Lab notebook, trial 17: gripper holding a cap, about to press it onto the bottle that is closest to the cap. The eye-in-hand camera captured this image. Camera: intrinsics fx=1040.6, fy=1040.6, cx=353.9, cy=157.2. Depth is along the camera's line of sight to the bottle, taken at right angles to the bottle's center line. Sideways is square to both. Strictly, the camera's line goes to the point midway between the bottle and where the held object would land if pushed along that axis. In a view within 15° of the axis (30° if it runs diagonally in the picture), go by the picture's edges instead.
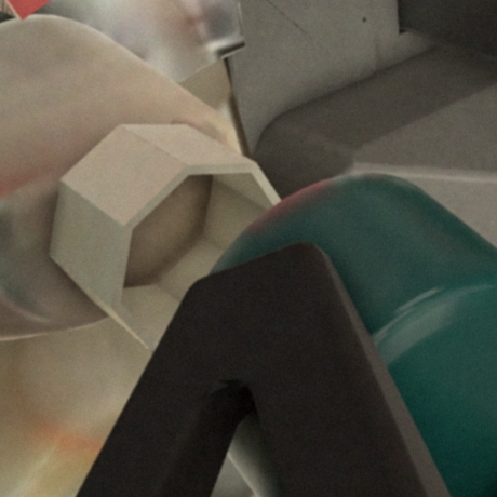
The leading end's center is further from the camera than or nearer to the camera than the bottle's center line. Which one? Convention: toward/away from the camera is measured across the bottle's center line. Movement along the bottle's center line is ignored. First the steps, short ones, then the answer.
Leading end at (325, 312), bottle at (205, 258)
Gap along the axis ≈ 31.8 mm
Pushed straight on, it lands at (176, 214)
Its miss has a component of 48.8 px nearer to the camera
Scale that way ≈ 5.54 px/mm
Offset = 48.8 / 5.54 = 8.8 mm
=> Nearer

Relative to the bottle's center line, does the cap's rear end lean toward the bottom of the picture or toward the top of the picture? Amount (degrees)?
Down, 9°

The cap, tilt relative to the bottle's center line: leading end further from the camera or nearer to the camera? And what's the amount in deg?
Further, 1°

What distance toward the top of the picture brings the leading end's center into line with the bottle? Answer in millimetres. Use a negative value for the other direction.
-2.8

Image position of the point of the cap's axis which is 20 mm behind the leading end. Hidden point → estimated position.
(429, 421)

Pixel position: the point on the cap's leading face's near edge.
(229, 245)

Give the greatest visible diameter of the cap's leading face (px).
318 px

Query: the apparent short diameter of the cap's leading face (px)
209 px

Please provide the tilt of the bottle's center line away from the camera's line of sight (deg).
42°

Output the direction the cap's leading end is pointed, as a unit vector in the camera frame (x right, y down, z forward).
[-0.54, -0.44, 0.72]

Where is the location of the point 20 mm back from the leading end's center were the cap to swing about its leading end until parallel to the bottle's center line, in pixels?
(451, 396)
